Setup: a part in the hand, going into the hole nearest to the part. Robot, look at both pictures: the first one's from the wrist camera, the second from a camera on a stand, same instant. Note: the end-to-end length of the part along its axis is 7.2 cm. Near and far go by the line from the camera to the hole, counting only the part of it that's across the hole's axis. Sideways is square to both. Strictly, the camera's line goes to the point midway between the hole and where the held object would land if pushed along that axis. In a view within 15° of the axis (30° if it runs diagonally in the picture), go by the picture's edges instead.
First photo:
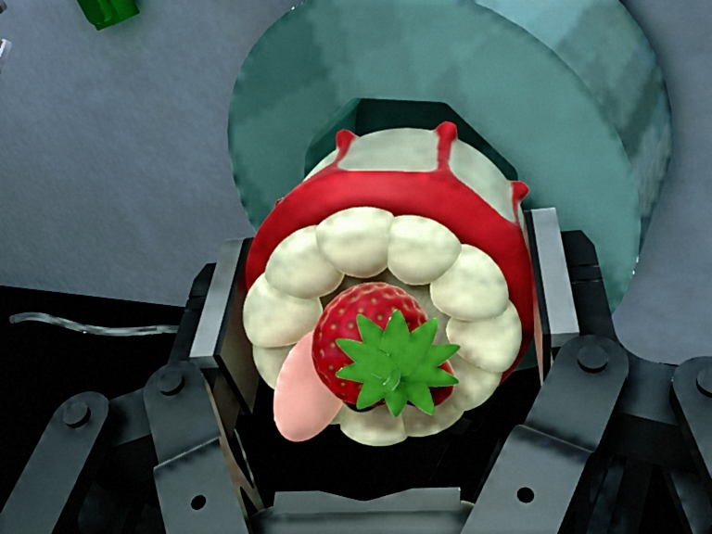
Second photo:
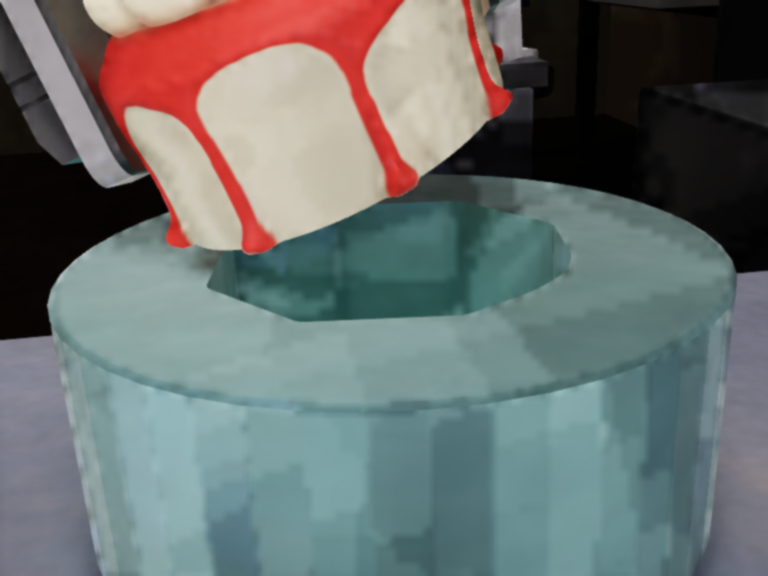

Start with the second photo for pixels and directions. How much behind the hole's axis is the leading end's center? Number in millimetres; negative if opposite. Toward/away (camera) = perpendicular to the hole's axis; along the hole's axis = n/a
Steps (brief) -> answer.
The second photo: leading end at (342, 149), hole at (389, 250)
The first photo: leading end at (401, 248), hole at (407, 210)
Let g be the gap along the axis, d the offset away from the second photo's camera, and s the offset to the right in the second photo
s ≈ -7.9 mm
In the second photo it looks 18.9 mm out along the axis: 0.95 g + 0.32 d + 0.01 s = 18.9
In the first photo it looks 5.0 mm across the axis (right is positive): 0.64 d - 0.77 s = 5.0
Solving: g = 20.5 mm, d = -1.7 mm
=> -1.7

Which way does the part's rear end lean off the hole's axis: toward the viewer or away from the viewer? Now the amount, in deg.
8° toward

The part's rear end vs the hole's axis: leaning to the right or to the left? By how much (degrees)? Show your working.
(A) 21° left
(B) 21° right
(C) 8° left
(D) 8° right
Leading end at (342, 149)
20 mm back along its center line: (294, 48)
If it were straight, that would be at (335, 36)
The difference has a component of 40.9 px to the left
At about 5.74 px/mm, that's 40.9 / 5.74 = 7.1 mm
Its rear end leans asin(7.1 / 20) = 21° that way, so its leading end points to the right
=> A

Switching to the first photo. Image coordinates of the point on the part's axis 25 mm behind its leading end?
(392, 298)

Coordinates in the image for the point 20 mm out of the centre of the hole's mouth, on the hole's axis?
(377, 249)

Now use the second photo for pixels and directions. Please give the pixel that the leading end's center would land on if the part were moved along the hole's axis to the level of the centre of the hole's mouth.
(348, 254)

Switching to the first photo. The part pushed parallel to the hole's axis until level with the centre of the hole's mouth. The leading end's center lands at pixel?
(432, 208)

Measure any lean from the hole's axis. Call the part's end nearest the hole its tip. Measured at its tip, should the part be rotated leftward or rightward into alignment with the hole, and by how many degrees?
Rightward, 11°
